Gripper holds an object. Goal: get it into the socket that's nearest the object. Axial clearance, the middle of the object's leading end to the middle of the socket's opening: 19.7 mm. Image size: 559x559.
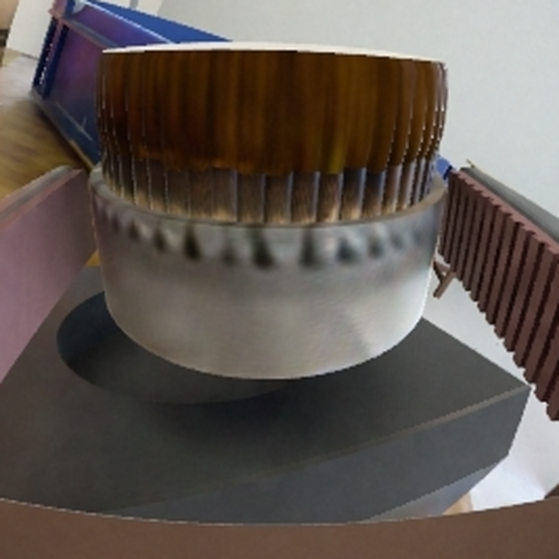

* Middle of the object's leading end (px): (265, 273)
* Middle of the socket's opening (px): (198, 321)
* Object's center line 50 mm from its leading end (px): (270, 74)
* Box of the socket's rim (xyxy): [56, 273, 341, 403]
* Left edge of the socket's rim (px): (63, 319)
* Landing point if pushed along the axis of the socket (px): (263, 341)
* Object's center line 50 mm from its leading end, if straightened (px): (272, 74)
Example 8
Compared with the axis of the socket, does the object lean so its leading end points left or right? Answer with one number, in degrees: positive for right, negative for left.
1
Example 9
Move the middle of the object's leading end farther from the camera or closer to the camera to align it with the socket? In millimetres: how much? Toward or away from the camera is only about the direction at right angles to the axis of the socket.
Farther, 13.3 mm
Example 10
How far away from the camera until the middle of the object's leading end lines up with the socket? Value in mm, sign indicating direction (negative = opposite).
13.3
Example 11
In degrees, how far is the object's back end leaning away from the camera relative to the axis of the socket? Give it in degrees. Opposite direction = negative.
-10
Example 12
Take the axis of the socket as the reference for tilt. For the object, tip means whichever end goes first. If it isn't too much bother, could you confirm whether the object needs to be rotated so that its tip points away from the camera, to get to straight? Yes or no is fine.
No
